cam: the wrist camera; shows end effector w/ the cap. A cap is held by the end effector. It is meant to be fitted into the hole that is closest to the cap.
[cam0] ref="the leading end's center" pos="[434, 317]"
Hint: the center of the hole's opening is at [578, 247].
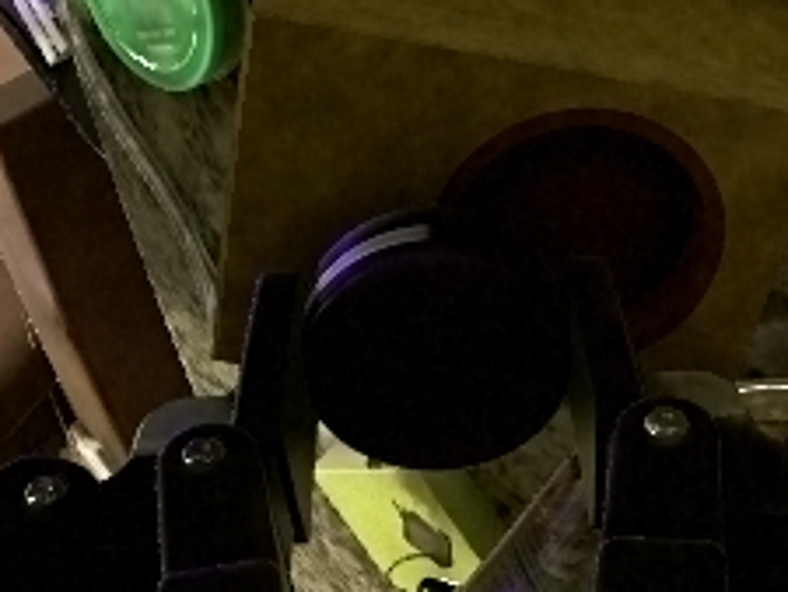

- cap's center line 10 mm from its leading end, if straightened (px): [436, 355]
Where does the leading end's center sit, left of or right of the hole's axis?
left
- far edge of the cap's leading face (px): [455, 414]
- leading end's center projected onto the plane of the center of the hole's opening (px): [433, 295]
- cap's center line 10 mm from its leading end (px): [436, 355]
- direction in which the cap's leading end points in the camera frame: [-0.11, -0.39, 0.91]
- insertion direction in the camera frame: [-0.11, -0.39, 0.91]
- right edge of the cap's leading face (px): [561, 297]
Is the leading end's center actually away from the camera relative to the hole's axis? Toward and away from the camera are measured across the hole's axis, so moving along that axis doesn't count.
yes
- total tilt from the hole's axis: 0°
